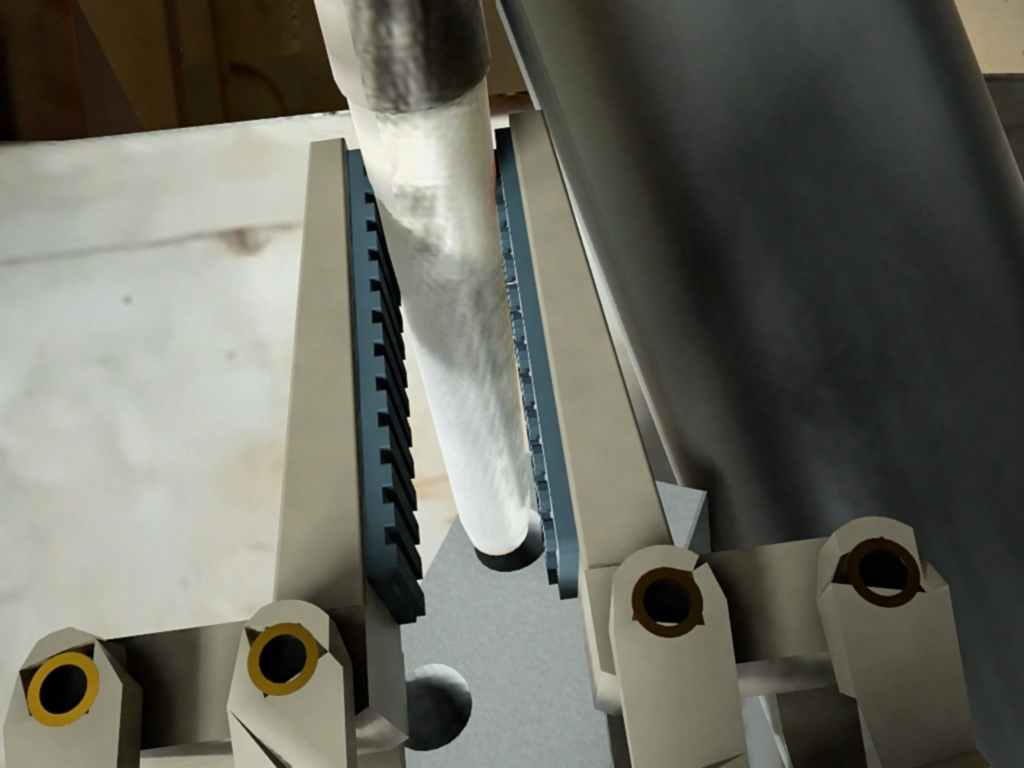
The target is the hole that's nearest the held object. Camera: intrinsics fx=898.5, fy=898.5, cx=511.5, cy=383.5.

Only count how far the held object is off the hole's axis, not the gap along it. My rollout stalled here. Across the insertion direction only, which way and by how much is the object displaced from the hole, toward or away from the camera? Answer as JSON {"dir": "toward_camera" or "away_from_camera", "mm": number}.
{"dir": "toward_camera", "mm": 9.4}
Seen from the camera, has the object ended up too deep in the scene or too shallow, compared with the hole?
Too shallow
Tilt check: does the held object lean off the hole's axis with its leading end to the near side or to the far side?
Far side
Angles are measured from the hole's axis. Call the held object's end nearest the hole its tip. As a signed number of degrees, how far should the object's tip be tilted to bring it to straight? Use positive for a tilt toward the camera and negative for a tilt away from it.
+10.6°
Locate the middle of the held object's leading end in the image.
(497, 528)
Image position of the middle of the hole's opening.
(510, 537)
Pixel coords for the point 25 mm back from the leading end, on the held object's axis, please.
(486, 470)
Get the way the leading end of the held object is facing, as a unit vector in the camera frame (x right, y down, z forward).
[0.07, 0.57, 0.82]
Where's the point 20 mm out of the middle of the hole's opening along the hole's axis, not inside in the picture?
(492, 486)
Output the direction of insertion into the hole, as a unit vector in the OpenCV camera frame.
[0.19, 0.68, 0.71]
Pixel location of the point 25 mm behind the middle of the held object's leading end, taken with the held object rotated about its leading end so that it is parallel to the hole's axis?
(471, 455)
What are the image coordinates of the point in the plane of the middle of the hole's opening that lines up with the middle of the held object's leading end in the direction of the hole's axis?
(513, 572)
